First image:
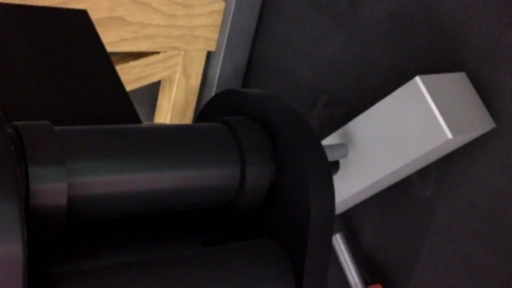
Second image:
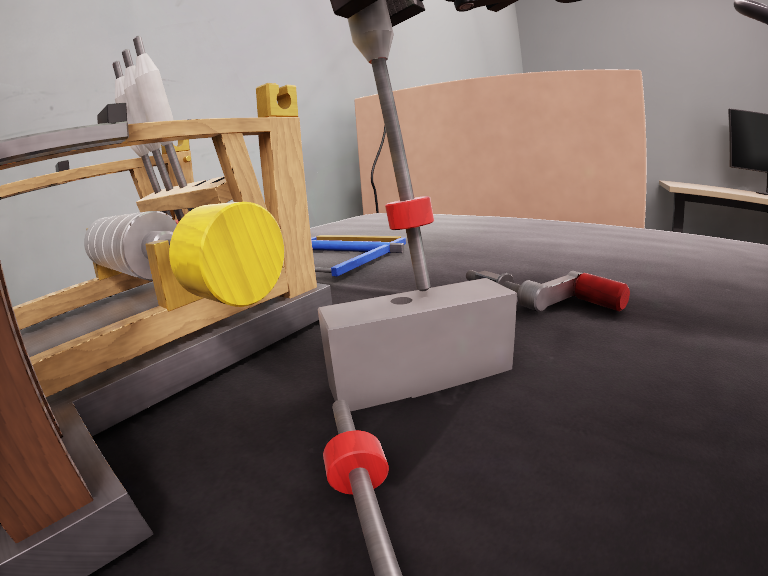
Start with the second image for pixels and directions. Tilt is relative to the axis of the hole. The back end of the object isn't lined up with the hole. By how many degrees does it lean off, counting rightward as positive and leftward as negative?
-7°

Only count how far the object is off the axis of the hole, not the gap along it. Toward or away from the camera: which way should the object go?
Toward the camera

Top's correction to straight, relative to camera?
2° toward the camera.

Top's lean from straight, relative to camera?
2° away from the camera.

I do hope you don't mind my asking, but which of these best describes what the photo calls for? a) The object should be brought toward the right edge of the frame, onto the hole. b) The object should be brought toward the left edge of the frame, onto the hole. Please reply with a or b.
b

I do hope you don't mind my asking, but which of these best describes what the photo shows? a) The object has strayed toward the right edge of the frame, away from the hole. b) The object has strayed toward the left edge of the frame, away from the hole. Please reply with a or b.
a
